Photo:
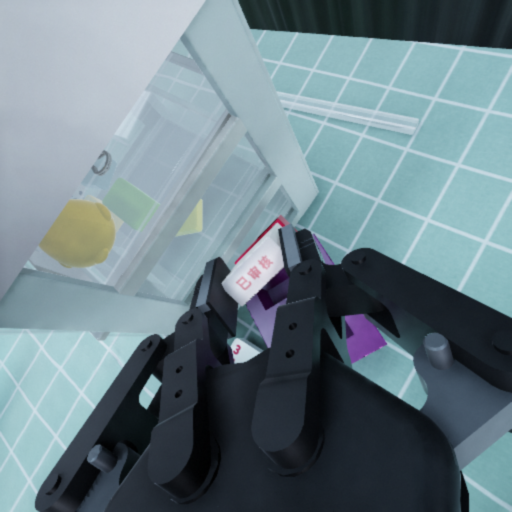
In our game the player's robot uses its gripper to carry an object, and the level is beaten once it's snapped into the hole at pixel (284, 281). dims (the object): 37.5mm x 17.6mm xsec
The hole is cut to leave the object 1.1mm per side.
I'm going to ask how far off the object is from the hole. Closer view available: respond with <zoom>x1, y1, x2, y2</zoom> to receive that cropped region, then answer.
<zoom>120, 100, 360, 340</zoom>
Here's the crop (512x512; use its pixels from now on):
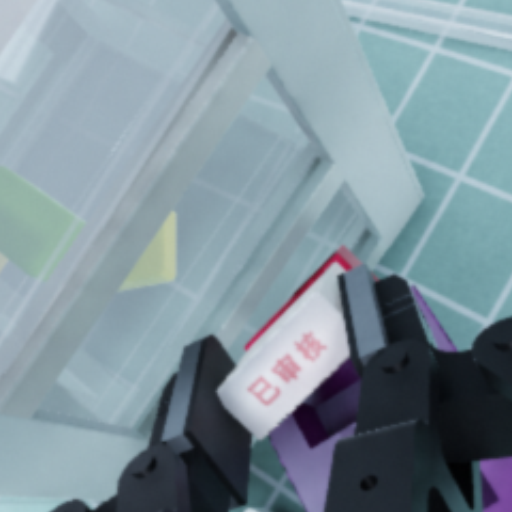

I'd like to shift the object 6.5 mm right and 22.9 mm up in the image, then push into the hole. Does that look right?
Not yet. That move goes the wrong way. Tilt the object's back end 9.6 deg left and 28.3 deg up in the image, pivoting on its leading end. Roll it 10.5 deg clockwise, as seen from its back end. Move the object 6.5 mm right and 22.9 mm down in the image. Then push it straight in.

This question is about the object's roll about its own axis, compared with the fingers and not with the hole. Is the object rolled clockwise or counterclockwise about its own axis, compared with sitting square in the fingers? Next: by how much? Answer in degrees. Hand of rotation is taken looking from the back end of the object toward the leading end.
counterclockwise, 20.3 deg

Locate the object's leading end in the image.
(320, 308)

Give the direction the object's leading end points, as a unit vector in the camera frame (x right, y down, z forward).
[0.15, -0.23, 0.96]

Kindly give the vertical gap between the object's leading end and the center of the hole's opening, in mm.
8.4 mm

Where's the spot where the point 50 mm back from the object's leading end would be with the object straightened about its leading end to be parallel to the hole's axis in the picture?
(253, 250)

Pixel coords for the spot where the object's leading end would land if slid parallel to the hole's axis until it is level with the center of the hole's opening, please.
(328, 316)
